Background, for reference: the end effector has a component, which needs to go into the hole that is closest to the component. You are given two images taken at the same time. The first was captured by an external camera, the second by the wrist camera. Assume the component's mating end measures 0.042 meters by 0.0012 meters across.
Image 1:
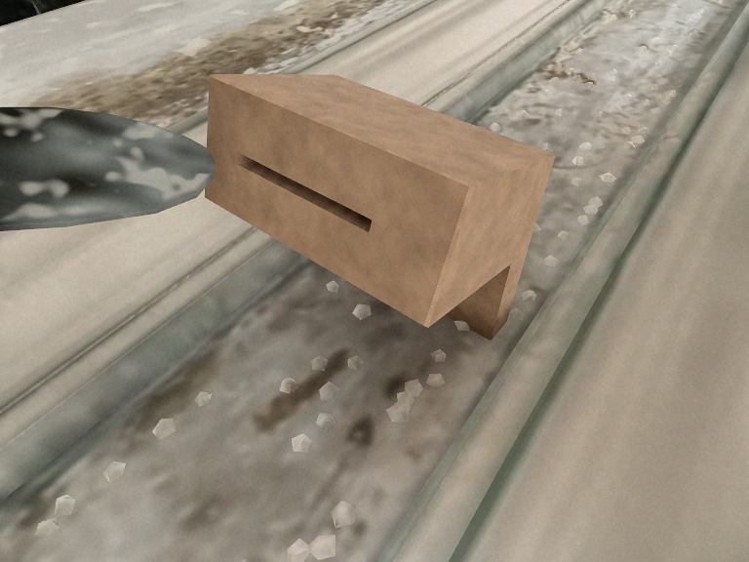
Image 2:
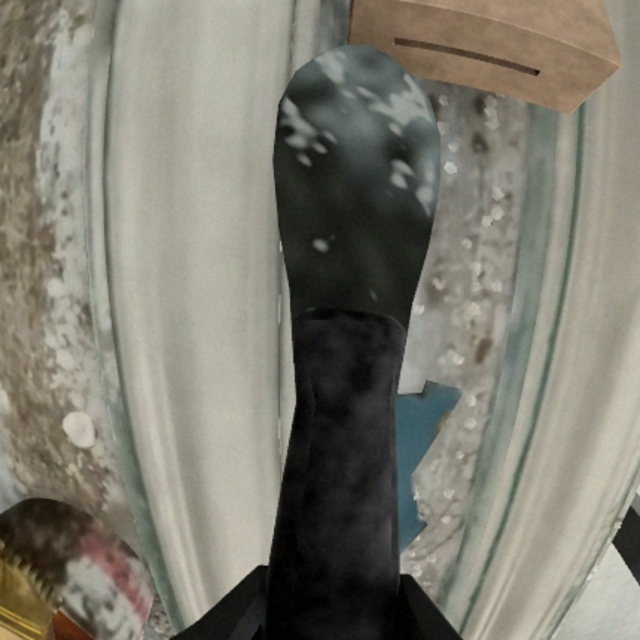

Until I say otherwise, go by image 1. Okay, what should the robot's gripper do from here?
Tilt the component's back end 3° down in the image, pivoting on its leading end. Twist it 11° counterclockwise, as seen from its back end. Shift the component 13.4 mm down in the image and 26.3 mm towards the camera. Then guide it straight in.

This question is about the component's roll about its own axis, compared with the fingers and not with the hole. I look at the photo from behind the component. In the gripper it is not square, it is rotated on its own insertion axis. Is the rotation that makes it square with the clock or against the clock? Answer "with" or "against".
against

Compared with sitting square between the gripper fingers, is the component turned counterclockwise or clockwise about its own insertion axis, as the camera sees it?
Clockwise
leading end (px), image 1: (207, 150)
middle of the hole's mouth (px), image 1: (298, 189)
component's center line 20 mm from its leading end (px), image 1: (134, 154)
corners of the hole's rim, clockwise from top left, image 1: (237, 152), (371, 219), (369, 232), (236, 163)
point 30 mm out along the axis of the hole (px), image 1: (191, 216)
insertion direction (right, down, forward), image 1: [0.58, -0.31, 0.75]
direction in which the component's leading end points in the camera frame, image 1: [0.57, -0.26, 0.78]
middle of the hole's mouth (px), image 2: (469, 54)
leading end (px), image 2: (366, 45)
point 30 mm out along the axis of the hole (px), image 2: (475, 133)
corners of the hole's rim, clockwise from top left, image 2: (394, 37), (540, 71), (536, 76), (393, 44)
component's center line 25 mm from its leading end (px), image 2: (363, 108)
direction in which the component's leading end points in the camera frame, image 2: [0.07, -0.99, -0.09]
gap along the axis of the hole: 3.4 mm
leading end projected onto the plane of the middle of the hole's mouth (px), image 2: (367, 38)
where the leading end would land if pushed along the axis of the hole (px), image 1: (217, 148)

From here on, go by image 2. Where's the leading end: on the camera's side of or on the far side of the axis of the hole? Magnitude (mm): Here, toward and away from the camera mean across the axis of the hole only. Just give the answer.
camera's side, 6.1 mm

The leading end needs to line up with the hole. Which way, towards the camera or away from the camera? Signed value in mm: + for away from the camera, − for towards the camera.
6.1
